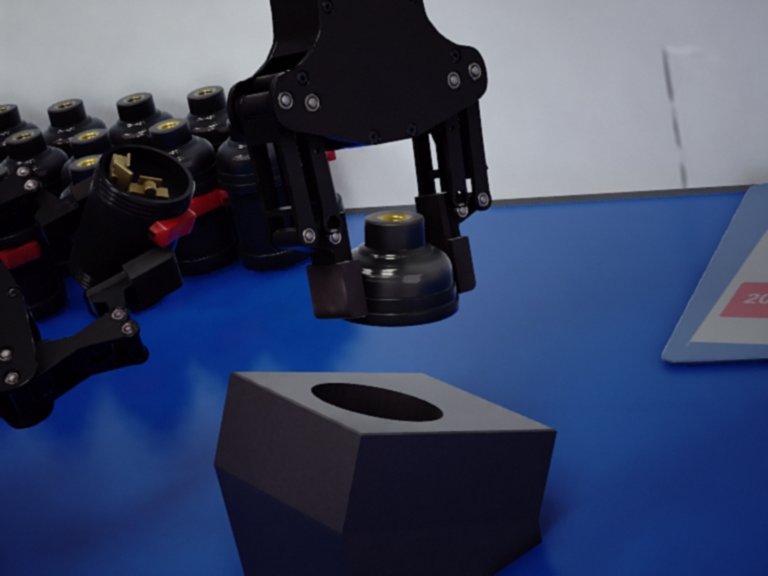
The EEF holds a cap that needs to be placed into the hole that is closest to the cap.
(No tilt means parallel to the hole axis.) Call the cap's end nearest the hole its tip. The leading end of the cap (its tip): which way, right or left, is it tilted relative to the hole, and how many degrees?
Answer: Right, 12°

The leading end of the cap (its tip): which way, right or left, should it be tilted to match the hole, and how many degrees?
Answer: Left, 12°

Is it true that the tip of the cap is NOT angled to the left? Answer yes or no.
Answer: yes

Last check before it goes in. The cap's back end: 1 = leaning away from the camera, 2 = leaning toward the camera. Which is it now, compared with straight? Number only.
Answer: 2

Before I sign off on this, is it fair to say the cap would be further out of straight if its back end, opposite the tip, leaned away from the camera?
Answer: No
